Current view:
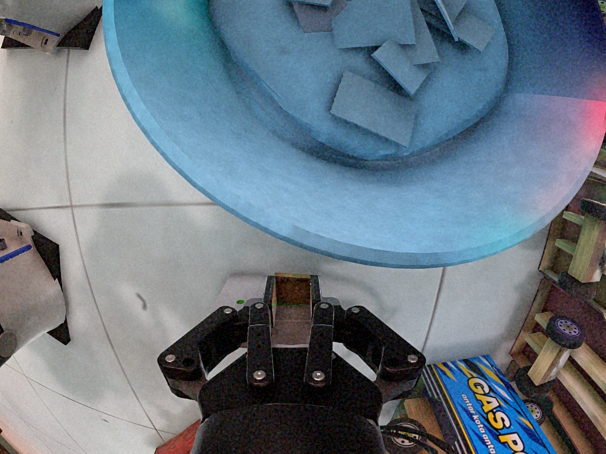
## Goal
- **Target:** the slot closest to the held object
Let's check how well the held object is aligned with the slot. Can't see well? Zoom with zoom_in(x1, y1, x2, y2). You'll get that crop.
zoom_in(230, 240, 330, 340)
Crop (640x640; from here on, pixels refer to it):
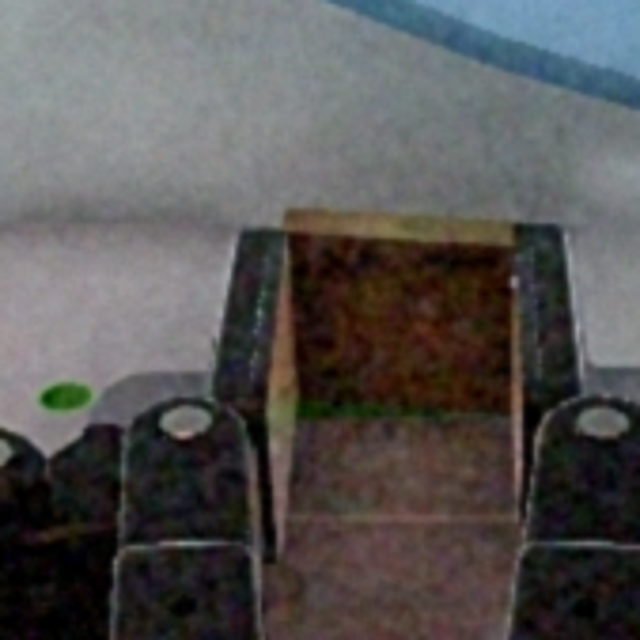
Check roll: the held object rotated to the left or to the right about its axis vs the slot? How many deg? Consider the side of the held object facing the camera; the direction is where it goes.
left, 5.9 deg
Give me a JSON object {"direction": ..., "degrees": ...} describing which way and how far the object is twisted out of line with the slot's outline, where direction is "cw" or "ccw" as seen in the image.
{"direction": "cw", "degrees": 5.9}
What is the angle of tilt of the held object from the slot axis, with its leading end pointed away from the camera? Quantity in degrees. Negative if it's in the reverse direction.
3.9
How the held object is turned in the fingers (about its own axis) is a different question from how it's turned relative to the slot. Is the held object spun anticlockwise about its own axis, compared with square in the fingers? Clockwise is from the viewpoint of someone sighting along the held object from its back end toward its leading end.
no
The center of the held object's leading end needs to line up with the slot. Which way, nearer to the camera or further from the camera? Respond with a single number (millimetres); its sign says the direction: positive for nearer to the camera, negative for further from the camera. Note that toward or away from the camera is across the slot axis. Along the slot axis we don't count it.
0.0
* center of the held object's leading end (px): (406, 395)
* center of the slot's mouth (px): (409, 402)
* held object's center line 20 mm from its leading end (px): (404, 256)
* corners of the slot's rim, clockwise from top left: (293, 388), (527, 387), (529, 415), (289, 415)
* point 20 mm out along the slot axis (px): (405, 258)
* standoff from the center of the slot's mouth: 1.1 mm
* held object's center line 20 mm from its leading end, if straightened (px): (401, 250)
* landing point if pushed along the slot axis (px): (406, 402)
